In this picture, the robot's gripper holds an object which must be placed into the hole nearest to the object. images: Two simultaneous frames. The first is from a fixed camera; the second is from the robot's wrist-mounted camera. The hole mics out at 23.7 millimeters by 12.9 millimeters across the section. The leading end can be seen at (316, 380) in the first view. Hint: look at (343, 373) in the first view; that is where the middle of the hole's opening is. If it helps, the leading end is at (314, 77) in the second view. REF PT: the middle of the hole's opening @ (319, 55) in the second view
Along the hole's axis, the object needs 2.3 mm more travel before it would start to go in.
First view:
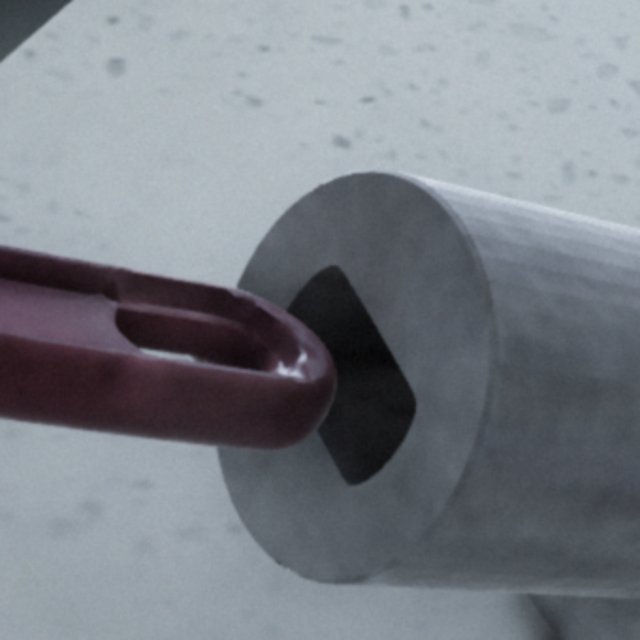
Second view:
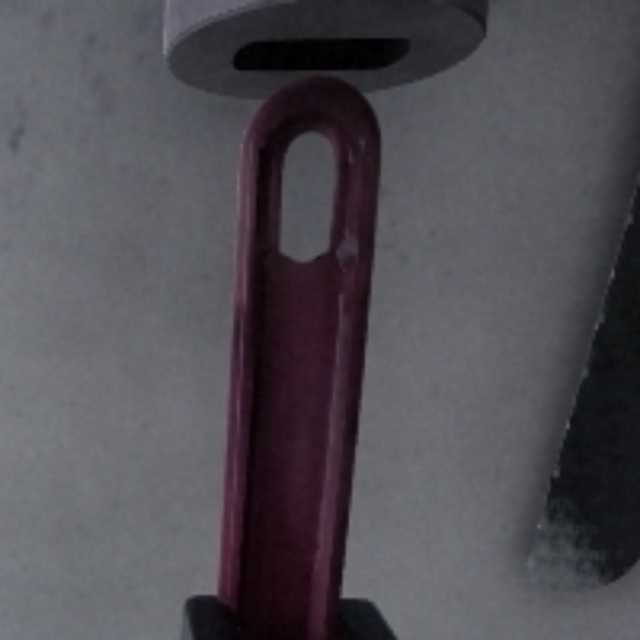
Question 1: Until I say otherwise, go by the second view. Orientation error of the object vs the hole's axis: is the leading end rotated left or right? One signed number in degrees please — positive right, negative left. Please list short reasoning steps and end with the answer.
Leading end at (314, 77)
50 mm back along its center line: (292, 440)
If it were straight, that would be at (298, 440)
The difference has a component of 5.5 px left
At about 6.89 px/mm, that's 5.5 / 6.89 = 0.8 mm
Its back end leans asin(0.8 / 50) = 1° that way, so its leading end points right
Answer: 1

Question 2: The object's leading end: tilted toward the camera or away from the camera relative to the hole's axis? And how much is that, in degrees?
away, 1°

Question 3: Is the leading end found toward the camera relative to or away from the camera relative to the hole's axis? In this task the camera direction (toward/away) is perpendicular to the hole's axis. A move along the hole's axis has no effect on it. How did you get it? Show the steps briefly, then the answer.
The second view: leading end at (314, 77), hole at (319, 55)
The first view: leading end at (316, 380), hole at (343, 373)
Let g be the gap along the axis, d the offset away from the second view's camera, and s the offset to the right in the second view
s ≈ -0.5 mm
In the second view it looks 2.7 mm out along the axis: 0.96 g + 0.29 d = 2.7
In the first view it looks 1.2 mm across the axis (down is positive): 0.88 d + 0.48 s = 1.2
Solving: g = 2.3 mm, d = 1.6 mm
Answer: away

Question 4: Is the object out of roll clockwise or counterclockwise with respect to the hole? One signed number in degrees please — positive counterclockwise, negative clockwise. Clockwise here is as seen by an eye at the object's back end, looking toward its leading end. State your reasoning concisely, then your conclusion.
Across its leading end, its midline runs from (278, 79) to (351, 76)
Matched to the hole, that would run from (278, 77) to (350, 77)
So it's rolled about 8° counterclockwise
Answer: 8
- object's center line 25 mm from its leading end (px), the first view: (109, 347)
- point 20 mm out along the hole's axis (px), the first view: (184, 350)
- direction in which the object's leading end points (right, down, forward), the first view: [0.64, 0.17, 0.75]
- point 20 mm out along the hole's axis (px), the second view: (312, 208)
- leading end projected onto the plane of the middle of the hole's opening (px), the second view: (315, 59)
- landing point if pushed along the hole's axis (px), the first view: (333, 383)
